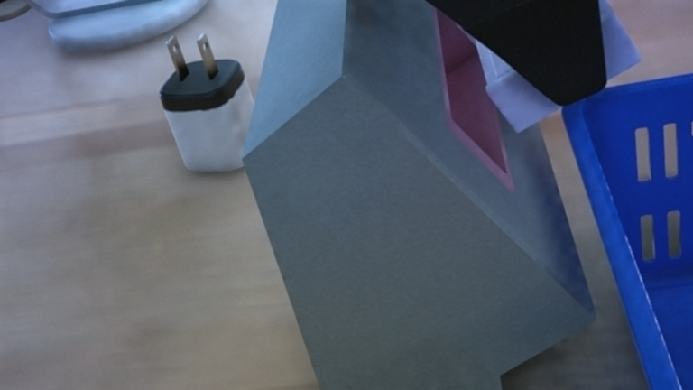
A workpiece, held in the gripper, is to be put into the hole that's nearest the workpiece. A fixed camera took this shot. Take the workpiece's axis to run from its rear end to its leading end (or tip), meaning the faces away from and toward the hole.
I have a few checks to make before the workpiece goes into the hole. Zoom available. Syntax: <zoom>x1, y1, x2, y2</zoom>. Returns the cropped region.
<zoom>350, 0, 610, 260</zoom>
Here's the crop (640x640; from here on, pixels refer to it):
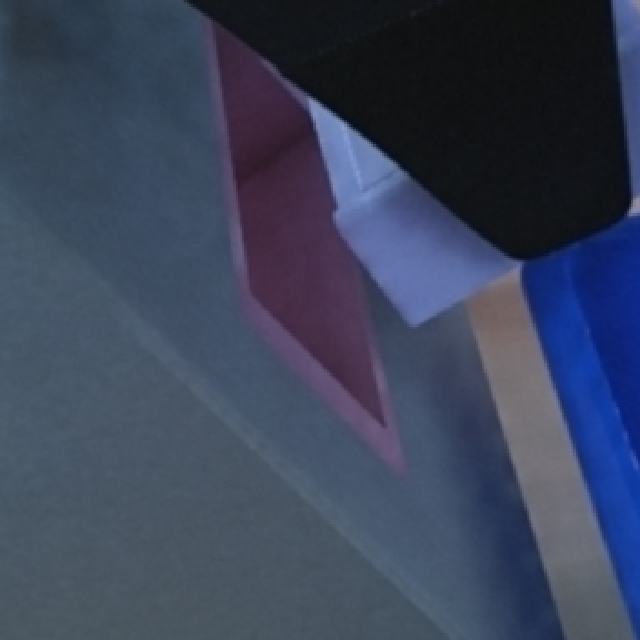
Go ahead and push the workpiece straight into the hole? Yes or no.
No. Swing the workpiece's rear end 6° toward the top of the picture and 4° toward the viewer, pivoting on its leading end. Move the workpiece 1.9 mm toward the bottom of the picture and 14.6 mm toward the viewer. Then slide it straight in.
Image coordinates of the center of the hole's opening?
(289, 196)
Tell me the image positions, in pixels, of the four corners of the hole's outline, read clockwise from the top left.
(209, 4), (319, 123), (387, 432), (250, 294)
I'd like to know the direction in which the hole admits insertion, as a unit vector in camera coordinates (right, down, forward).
[-0.73, 0.54, 0.42]
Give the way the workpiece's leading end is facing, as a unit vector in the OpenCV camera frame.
[-0.80, 0.48, 0.35]
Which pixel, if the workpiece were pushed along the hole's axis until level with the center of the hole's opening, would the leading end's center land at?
(304, 162)
